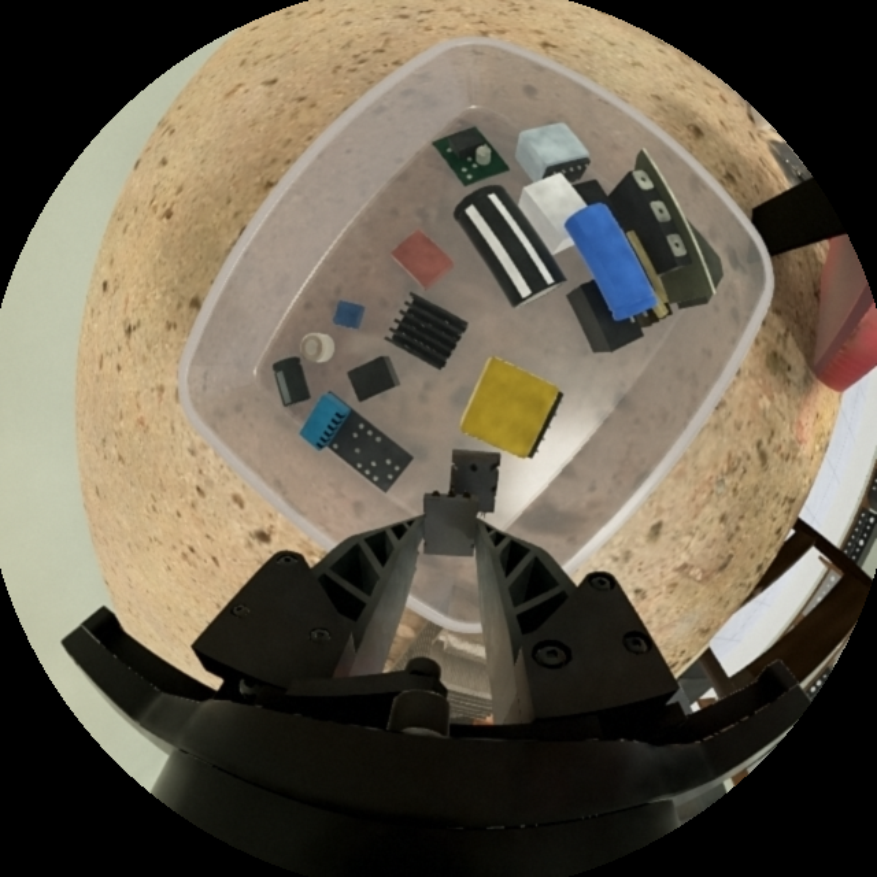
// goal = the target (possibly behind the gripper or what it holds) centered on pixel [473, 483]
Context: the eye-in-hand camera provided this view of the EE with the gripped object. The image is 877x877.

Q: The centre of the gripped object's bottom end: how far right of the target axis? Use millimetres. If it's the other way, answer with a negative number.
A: -8.1

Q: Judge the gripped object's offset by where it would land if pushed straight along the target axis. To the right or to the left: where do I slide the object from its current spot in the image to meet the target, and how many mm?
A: To the right, 8.1 mm

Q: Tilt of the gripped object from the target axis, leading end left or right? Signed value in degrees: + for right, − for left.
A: -1

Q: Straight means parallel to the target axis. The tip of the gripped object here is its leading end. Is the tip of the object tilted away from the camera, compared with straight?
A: No

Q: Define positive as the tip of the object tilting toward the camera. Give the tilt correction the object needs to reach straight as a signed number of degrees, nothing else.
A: -5

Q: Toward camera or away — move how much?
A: 11.4 mm toward the camera.

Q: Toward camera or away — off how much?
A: 11.4 mm away from the camera.

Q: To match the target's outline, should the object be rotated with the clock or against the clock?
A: with

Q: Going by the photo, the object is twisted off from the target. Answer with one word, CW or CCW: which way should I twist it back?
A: CW

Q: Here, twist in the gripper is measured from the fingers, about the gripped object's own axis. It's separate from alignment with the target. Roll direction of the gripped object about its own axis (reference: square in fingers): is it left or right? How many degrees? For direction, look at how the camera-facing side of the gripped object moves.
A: 1 degree left

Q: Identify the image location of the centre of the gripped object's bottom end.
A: (450, 522)

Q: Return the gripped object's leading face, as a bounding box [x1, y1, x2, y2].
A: [424, 492, 478, 549]

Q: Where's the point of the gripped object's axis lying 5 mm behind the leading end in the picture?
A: (449, 530)

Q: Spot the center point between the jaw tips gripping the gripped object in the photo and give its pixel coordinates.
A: (450, 521)

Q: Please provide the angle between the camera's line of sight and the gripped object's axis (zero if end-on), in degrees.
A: 34

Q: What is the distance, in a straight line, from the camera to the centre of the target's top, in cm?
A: 12.9 cm

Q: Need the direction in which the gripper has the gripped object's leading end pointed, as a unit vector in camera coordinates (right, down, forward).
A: [0.09, -0.32, 0.94]

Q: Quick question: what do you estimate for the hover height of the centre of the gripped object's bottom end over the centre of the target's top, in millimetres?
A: 13.1

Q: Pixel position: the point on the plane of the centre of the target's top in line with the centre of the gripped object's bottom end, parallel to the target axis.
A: (452, 507)
